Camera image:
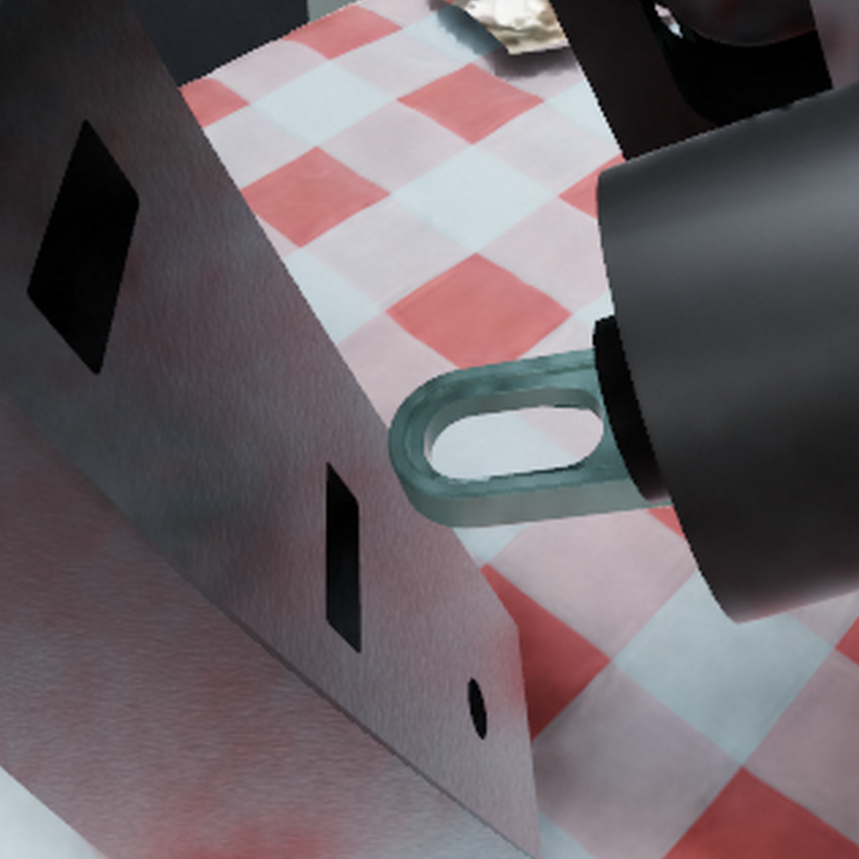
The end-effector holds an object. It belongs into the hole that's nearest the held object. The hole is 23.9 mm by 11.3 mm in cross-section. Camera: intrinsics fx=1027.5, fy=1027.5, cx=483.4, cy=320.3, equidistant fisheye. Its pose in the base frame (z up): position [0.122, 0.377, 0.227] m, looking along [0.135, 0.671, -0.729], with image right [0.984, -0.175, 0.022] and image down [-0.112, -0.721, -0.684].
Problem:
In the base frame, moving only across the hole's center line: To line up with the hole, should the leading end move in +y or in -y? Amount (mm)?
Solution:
8.3 mm -y
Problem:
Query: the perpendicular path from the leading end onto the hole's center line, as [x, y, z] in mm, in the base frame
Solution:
[1.7, -8.3, -7.7]
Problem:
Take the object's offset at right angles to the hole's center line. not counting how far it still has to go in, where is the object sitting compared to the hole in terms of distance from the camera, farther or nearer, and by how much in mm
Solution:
nearer, 2.0 mm
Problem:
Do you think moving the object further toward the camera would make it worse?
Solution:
Yes
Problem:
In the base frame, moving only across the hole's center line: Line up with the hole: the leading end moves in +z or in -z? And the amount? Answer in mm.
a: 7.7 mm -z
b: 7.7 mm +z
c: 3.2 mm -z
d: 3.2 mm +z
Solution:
a
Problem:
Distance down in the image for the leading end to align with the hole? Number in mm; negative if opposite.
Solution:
11.2
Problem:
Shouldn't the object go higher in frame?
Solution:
No
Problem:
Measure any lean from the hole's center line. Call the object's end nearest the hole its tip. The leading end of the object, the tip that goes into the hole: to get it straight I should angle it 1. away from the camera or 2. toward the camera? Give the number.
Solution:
1
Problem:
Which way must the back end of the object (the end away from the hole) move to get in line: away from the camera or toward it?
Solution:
Toward it
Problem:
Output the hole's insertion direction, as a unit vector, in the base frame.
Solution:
[-0.95, 0.09, -0.31]
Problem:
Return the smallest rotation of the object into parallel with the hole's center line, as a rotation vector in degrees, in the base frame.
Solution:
[-2, -6, 3]
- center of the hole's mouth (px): (343, 557)
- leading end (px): (393, 456)
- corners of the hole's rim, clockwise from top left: (326, 459), (359, 502), (361, 656), (325, 620)
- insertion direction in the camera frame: [-0.95, 0.25, 0.16]
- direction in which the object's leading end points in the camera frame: [-0.98, 0.14, 0.12]
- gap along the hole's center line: 10.3 mm
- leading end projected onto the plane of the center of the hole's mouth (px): (319, 473)
